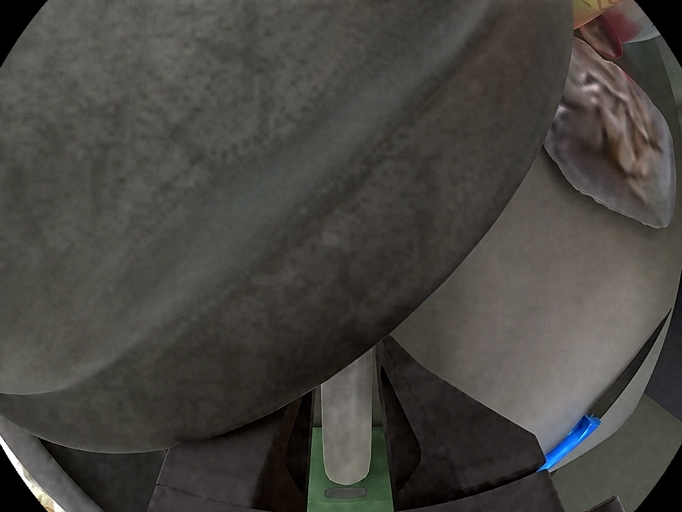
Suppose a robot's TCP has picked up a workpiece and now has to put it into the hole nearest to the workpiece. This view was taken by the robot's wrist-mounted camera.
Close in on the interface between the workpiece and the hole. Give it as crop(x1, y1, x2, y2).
crop(250, 342, 420, 512)
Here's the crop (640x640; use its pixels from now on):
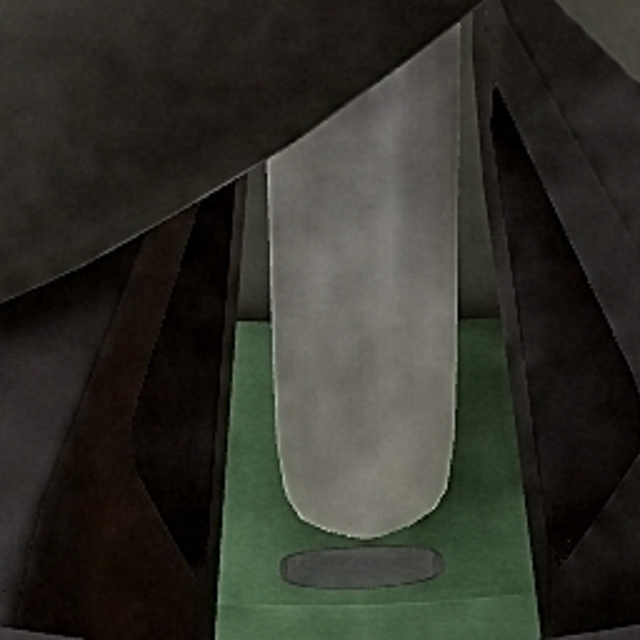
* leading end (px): [366, 519]
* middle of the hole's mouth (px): [362, 567]
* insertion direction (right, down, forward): [-0.04, 0.98, 0.18]
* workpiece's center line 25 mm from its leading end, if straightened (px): [375, 437]
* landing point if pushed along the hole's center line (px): [361, 568]
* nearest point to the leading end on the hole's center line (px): [367, 518]
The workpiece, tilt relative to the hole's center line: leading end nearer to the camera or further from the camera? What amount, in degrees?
1 deg further
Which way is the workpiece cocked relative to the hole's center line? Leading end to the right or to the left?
right
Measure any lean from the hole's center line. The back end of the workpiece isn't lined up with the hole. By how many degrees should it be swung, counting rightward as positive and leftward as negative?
+3°
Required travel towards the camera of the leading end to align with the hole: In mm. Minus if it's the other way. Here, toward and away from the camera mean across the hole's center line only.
-0.2
